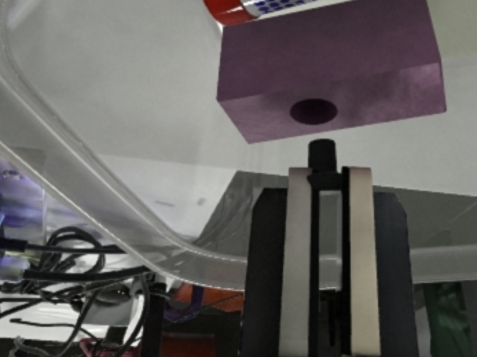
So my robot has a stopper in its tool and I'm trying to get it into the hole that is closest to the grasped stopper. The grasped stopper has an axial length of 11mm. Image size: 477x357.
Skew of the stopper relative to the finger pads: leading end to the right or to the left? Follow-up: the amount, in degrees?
3° left
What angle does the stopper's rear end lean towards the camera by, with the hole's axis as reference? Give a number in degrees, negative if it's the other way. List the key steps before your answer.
If it were straight, the stopper would be seen about 61° from end-on
It's seen about 77° from end-on
Its rear end leans 77 - 61 = 16° further from the camera, so its leading end points nearer to the camera
Answer: -16
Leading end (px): (321, 140)
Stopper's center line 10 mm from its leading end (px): (323, 187)
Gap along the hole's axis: 7.4 mm
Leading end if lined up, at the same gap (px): (314, 140)
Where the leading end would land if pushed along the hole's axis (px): (320, 111)
